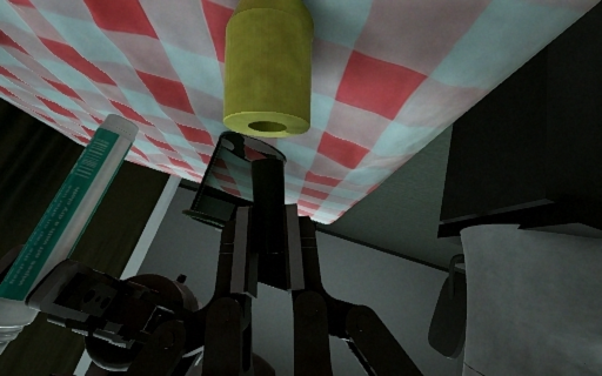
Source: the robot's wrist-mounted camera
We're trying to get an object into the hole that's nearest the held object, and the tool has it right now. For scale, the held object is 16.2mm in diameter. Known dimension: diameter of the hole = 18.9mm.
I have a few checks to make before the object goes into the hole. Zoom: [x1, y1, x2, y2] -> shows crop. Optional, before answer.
[180, 90, 370, 280]
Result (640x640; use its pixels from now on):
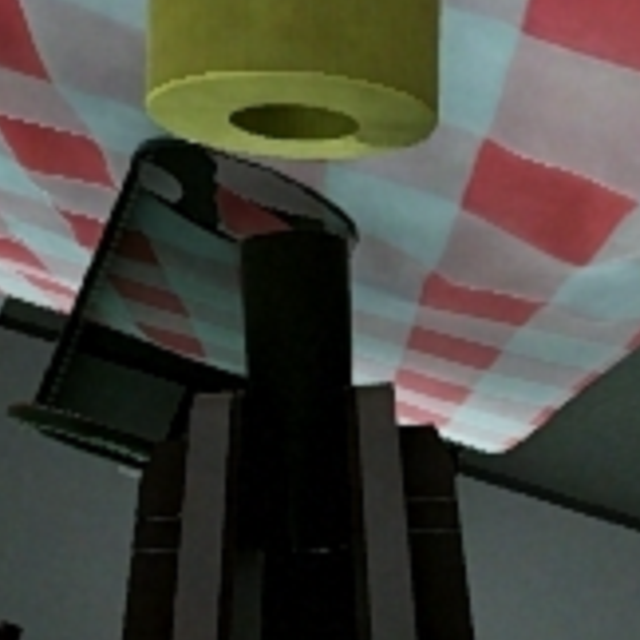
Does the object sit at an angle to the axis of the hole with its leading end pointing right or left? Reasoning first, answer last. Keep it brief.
Leading end at (294, 241)
30 mm back along its center line: (303, 448)
If it were straight, that would be at (289, 448)
The difference has a component of 14.1 px right
At about 6.99 px/mm, that's 14.1 / 6.99 = 2.0 mm
Its rear end leans asin(2.0 / 30) = 4° that way, so its leading end points left
Answer: Left
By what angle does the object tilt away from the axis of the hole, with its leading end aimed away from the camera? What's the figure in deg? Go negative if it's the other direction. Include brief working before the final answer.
If it were straight, the object would be seen about 82° from end-on
It's seen about 79° from end-on
Its rear end leans 82 - 79 = 3° towards the camera, so its leading end points away from the camera
Answer: +3
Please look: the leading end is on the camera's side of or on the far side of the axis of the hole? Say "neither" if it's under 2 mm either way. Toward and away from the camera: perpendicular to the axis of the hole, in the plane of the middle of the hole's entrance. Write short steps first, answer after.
Leading end at (294, 241), hole at (294, 124)
Gap along the axis ≈ 17.2 mm
Pushed straight in, it lands at (297, 124)
Its miss has a component of 0.4 px away from the camera
Scale that way ≈ 1.89 px/mm
Offset = 0.4 / 1.89 = 0.2 mm
Answer: neither
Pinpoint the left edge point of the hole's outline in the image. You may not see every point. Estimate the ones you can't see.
(228, 120)
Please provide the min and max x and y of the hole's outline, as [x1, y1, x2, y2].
[228, 104, 359, 141]
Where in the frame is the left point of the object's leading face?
(238, 242)
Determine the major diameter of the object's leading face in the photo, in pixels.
112 px
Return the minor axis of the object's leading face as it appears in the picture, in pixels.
22 px
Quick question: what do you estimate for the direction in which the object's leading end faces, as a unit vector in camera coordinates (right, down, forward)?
[-0.05, -0.99, 0.09]
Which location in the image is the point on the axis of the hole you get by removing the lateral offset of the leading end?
(291, 241)
